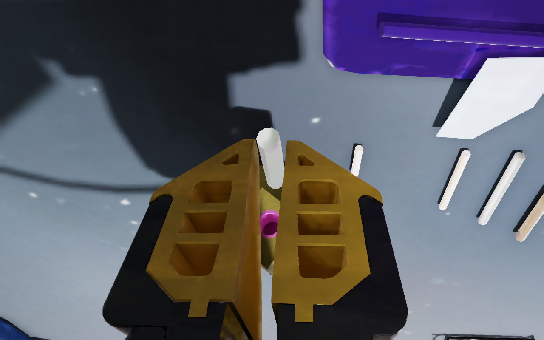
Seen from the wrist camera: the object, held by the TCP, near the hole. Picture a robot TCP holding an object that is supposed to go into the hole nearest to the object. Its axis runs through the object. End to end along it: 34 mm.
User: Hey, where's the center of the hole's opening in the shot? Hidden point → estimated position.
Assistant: [269, 223]
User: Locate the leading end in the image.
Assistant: [276, 179]
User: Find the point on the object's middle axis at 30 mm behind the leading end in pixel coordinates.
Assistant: [269, 143]
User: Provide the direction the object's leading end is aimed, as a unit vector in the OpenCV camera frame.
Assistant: [0.08, 0.37, 0.93]
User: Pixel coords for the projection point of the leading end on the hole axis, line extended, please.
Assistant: [264, 209]
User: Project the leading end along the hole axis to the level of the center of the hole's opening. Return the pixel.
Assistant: [279, 197]
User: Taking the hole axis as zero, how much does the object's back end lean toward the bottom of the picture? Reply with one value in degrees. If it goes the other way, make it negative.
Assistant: -5
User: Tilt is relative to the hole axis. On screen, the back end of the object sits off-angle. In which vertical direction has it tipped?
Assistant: Up
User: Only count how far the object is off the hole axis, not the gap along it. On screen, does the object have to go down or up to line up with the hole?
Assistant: Down
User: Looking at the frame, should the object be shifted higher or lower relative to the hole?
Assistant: Lower
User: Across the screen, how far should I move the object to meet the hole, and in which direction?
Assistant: 4 mm to the left
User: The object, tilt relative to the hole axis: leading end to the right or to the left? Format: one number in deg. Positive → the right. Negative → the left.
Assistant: 1
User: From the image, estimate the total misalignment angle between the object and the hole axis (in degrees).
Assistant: 5 degrees
